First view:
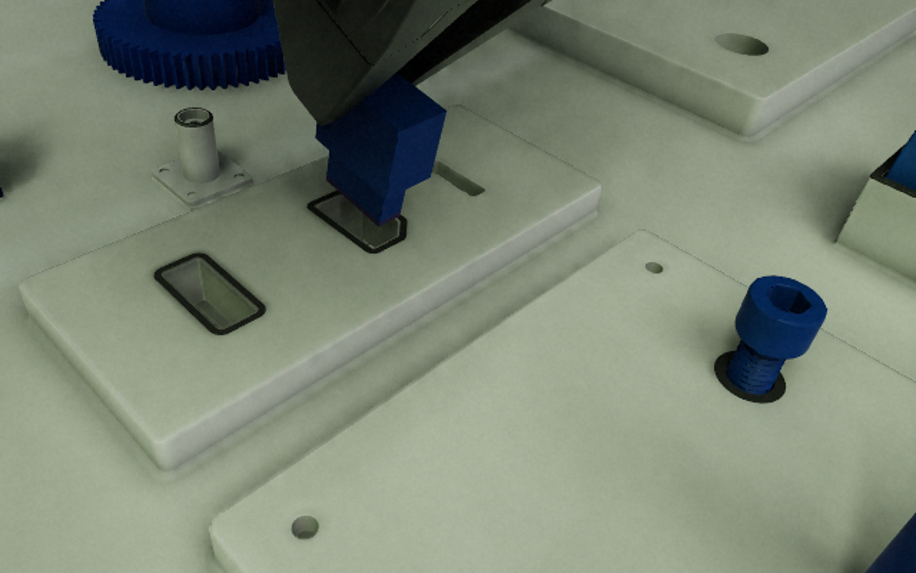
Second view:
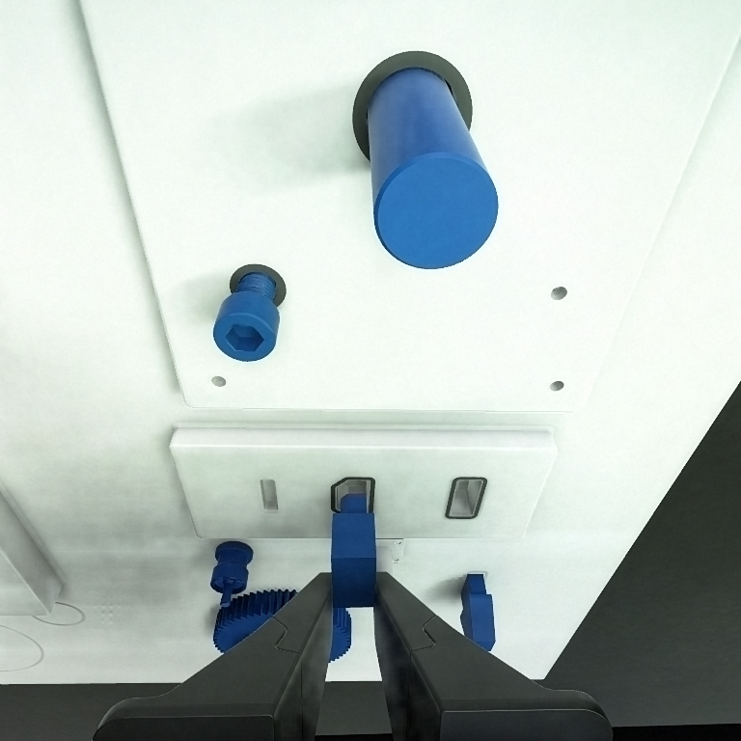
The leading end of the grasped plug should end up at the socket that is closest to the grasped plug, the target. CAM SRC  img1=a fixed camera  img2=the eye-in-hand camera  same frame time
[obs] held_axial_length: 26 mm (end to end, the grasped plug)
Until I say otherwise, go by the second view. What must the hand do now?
Tilt the grasped plug's rear end 10 deg away from the camera, pivoting on its leading end. Move the grasped plug 1.7 mm away from the camera. Then push it straight in.
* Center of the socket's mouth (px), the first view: (360, 217)
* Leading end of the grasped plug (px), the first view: (366, 195)
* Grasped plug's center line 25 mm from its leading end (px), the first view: (383, 95)
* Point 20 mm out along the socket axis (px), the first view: (361, 134)
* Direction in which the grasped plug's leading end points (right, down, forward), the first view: [-0.21, 0.65, 0.73]
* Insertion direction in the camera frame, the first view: [-0.09, 0.75, 0.65]
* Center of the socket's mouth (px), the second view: (353, 499)
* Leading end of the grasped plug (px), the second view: (353, 512)
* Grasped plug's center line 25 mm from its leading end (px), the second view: (353, 580)
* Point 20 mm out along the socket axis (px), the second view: (353, 555)
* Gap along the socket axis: 6.4 mm
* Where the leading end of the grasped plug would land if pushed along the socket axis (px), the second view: (353, 495)
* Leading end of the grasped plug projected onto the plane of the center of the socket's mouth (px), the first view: (365, 221)
